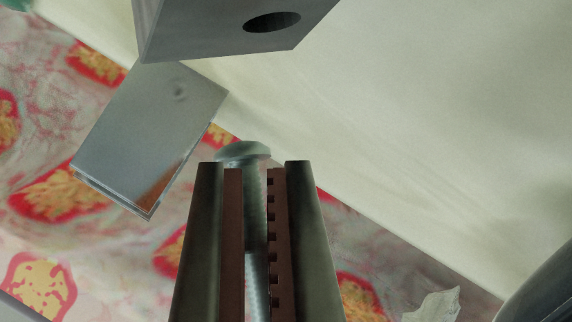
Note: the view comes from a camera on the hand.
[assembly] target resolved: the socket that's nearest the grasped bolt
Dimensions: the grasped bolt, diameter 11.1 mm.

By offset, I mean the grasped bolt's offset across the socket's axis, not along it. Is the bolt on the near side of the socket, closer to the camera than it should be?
Yes

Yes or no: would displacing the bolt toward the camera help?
No

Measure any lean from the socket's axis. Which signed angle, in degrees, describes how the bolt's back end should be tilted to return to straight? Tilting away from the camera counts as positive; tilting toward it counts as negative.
+2.0°

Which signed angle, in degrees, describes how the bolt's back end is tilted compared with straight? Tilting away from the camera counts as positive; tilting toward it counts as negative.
-2.0°

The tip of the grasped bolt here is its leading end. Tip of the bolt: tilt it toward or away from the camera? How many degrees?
Toward, 2.0°

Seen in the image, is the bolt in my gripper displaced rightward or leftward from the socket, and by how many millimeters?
Leftward, 10.2 mm

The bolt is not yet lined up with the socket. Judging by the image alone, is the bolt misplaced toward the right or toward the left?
Toward the left

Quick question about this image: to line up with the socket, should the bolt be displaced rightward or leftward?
It should be displaced rightward.
